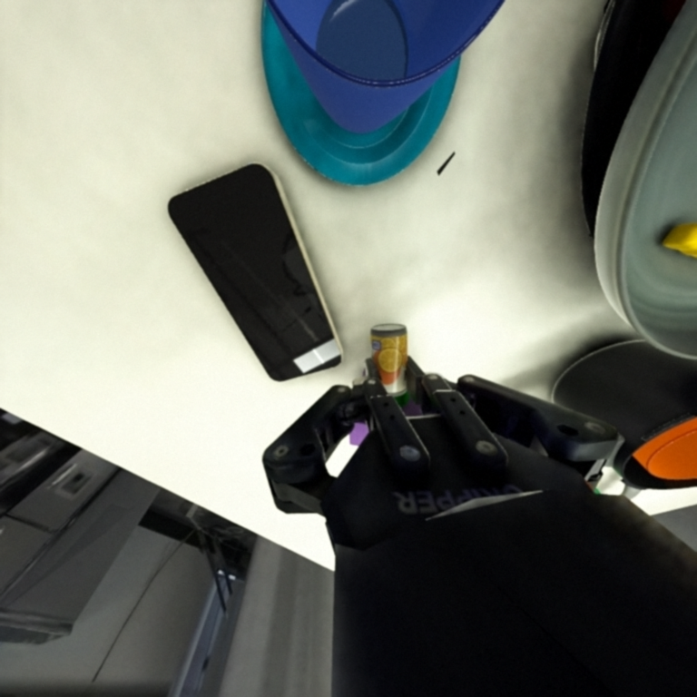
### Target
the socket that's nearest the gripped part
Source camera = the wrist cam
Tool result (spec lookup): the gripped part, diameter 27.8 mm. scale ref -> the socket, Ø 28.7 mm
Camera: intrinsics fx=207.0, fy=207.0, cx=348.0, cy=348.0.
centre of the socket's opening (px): [389, 394]
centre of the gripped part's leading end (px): [389, 388]
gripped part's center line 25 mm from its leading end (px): [389, 359]
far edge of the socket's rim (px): [389, 383]
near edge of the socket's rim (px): [388, 407]
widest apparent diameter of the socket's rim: 35 px
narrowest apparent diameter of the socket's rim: 24 px
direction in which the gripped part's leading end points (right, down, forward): [0.07, 0.96, 0.28]
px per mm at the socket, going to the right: 1.2
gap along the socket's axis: 6.6 mm
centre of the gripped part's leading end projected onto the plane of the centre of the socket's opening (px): [389, 394]
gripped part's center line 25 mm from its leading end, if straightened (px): [391, 362]
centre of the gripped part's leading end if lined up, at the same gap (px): [389, 388]

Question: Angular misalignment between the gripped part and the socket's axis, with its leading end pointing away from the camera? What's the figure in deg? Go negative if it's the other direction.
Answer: -12

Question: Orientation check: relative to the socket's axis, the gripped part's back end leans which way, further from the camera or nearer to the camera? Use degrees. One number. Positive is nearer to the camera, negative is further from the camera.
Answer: -12

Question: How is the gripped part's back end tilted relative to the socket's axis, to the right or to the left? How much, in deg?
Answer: 4° left
